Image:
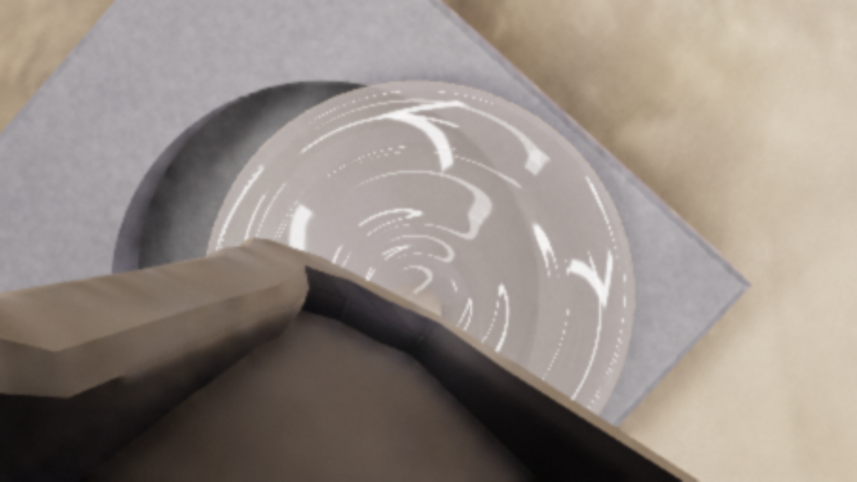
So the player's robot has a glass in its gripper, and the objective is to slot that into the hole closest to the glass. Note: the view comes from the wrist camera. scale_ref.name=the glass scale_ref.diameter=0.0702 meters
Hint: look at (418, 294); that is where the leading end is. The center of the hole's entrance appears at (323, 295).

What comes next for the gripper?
Shift the glass 16 mm left and 1 mm down in the image. Then push it straight in.
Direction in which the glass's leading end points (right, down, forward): [0.06, -0.09, 0.99]
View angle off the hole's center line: 13 degrees

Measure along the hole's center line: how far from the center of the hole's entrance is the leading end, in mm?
Can't tell exactly from nearly end-on: roughly 0 to 16 mm. A side view would help.
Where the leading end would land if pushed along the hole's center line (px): (419, 290)
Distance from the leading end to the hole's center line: 16 mm
